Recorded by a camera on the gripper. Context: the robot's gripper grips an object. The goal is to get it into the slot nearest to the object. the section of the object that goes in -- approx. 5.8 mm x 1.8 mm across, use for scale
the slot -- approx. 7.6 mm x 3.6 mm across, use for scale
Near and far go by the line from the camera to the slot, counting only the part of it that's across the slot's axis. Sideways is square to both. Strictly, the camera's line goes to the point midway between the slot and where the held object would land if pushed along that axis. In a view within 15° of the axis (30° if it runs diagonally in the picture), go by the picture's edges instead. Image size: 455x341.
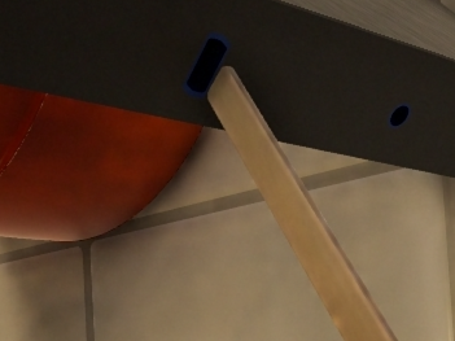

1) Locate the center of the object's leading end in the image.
[218, 80]

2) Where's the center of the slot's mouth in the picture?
[206, 65]

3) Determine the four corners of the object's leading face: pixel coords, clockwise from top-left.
[224, 62], [232, 65], [213, 98], [204, 96]

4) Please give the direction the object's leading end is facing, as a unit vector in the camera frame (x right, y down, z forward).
[-0.39, -0.68, 0.61]

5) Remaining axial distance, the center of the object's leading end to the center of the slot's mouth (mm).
3.1 mm

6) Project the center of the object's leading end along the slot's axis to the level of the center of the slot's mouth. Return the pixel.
[205, 68]

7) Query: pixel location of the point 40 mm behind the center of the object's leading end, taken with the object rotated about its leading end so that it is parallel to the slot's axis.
[413, 265]

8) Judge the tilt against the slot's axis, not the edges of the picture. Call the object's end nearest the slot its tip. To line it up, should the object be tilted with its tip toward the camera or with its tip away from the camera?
Tilt it 8° with its tip toward the camera.

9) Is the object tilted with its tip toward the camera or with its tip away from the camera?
It's tilted 8° with its tip away from the camera.

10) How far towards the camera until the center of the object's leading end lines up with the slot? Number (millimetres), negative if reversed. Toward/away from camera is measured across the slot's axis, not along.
0.2

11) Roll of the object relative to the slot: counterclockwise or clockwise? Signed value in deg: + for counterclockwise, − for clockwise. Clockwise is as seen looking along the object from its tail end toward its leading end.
2

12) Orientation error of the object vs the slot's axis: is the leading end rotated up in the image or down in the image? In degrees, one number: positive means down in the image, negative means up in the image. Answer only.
-11

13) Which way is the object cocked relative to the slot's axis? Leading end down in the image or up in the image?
up
